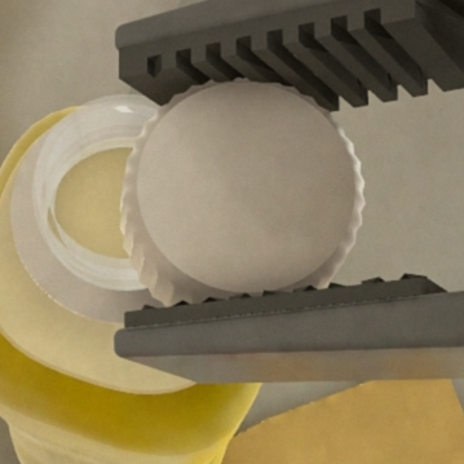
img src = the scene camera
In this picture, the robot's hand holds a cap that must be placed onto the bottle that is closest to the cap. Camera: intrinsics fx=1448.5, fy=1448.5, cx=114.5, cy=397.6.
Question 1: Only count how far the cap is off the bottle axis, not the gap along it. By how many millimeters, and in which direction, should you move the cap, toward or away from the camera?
5.6 mm away from the camera
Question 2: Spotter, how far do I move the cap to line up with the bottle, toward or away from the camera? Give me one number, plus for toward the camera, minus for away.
-5.6 mm
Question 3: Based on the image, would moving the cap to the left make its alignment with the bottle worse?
No
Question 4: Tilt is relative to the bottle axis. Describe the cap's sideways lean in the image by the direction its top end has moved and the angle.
Right, 2°
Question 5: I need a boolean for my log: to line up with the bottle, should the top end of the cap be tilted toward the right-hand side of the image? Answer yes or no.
no
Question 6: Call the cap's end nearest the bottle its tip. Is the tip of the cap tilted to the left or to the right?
The tip is tilted to the left.
